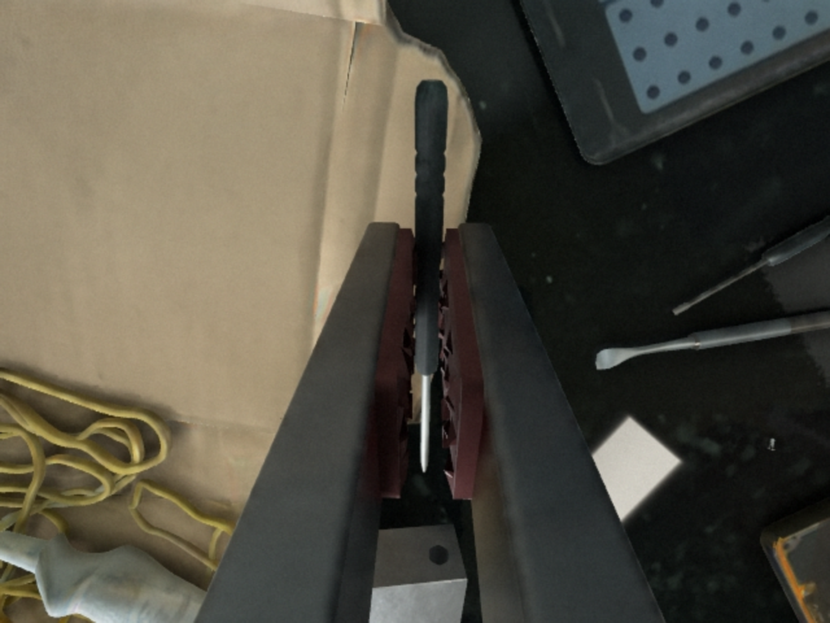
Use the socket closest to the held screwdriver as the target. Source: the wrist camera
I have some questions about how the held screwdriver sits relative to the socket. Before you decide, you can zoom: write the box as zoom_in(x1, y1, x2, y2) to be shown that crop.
zoom_in(310, 333, 600, 623)
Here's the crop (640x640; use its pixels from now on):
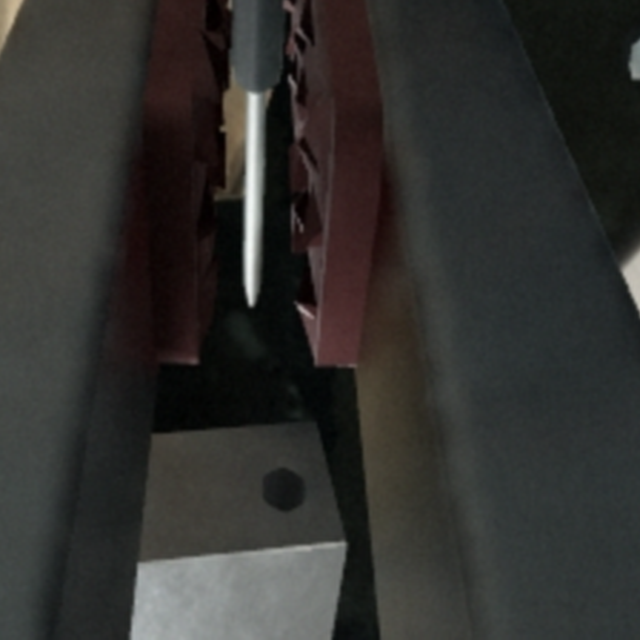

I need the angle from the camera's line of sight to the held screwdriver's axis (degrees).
36.3°

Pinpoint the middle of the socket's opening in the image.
(283, 489)

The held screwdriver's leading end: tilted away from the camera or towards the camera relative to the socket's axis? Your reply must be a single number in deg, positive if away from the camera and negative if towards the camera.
8.6

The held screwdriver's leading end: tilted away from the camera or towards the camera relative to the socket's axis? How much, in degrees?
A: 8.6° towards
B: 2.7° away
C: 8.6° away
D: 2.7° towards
C

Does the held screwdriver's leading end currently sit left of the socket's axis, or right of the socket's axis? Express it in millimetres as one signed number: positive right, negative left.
-5.8

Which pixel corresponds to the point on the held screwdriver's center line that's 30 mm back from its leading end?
(255, 98)

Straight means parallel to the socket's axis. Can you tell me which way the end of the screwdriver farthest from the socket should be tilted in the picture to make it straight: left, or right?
Right

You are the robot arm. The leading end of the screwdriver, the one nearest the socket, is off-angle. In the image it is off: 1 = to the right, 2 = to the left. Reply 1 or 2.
1

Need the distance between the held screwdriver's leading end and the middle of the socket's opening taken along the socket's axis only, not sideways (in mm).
24.8 mm

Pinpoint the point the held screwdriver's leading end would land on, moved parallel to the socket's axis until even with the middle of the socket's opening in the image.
(239, 454)

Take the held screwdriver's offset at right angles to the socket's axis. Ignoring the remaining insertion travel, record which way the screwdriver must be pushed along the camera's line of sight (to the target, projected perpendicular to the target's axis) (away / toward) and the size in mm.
Toward, 3.6 mm

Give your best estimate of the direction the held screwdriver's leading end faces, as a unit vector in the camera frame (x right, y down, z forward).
[0.00, 0.84, 0.54]

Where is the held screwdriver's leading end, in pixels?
(252, 302)

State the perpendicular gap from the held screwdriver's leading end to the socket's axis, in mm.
6.8 mm
